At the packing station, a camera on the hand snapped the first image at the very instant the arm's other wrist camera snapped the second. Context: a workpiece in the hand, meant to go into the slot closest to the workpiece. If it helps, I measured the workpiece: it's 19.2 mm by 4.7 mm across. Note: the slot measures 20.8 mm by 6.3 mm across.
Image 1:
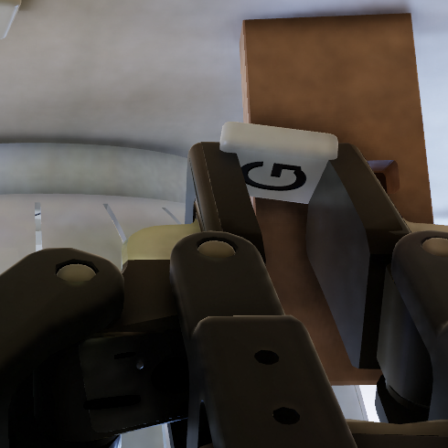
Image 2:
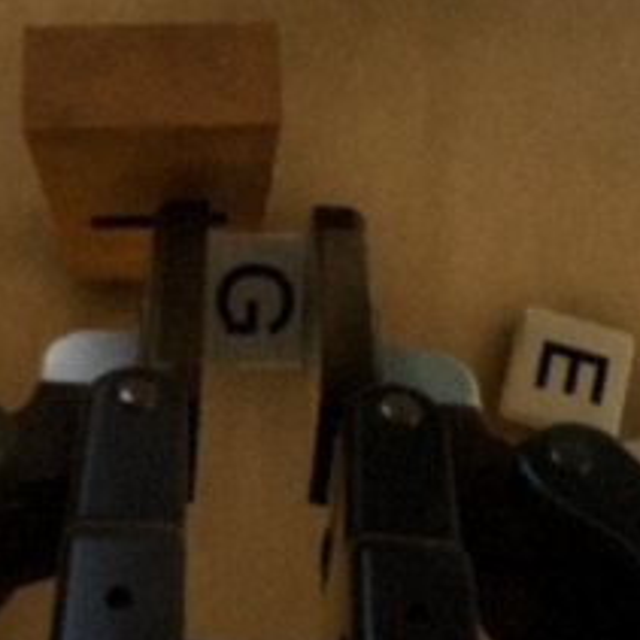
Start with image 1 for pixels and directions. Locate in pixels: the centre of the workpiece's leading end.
(266, 188)
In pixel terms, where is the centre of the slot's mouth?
(341, 178)
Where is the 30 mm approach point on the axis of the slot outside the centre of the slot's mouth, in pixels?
(370, 140)
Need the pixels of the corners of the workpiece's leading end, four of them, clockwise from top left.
(215, 170), (320, 184), (319, 207), (212, 193)
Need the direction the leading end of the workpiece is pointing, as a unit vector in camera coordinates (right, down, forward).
[0.01, 0.52, 0.85]
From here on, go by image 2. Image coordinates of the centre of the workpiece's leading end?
(254, 233)
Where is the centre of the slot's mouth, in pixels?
(158, 221)
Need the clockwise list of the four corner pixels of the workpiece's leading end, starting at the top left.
(187, 231), (192, 230), (321, 235), (313, 236)
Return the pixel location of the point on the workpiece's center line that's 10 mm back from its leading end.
(252, 301)
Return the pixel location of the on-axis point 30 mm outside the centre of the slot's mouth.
(162, 423)
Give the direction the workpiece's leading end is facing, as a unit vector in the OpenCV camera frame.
[0.03, -0.99, 0.10]
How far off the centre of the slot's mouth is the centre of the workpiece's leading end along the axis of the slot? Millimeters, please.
3.0 mm
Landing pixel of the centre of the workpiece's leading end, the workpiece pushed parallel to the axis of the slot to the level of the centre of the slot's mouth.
(253, 214)
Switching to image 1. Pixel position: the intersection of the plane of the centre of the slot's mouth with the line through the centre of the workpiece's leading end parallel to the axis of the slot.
(265, 191)
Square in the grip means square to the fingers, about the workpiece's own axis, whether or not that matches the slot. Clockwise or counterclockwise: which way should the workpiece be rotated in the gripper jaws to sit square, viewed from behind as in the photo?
Counterclockwise
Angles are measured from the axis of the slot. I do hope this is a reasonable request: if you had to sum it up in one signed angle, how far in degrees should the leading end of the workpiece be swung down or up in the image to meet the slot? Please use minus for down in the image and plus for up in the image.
+15°
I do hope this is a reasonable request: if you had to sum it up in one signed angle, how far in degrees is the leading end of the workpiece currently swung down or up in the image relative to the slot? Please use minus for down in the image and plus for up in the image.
-15°
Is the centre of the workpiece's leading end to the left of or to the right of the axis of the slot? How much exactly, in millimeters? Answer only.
left, 14.0 mm
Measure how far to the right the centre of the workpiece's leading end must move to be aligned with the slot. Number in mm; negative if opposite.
14.0
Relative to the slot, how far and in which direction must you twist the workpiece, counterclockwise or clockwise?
Twist it 9° counterclockwise.
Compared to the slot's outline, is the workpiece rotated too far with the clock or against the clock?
with
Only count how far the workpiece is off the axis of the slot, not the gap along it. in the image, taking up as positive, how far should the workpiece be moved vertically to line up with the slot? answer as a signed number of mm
+2.3 mm
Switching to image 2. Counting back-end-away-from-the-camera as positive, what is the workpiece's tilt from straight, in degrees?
15 degrees
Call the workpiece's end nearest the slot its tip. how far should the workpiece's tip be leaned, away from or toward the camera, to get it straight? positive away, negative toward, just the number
+15°
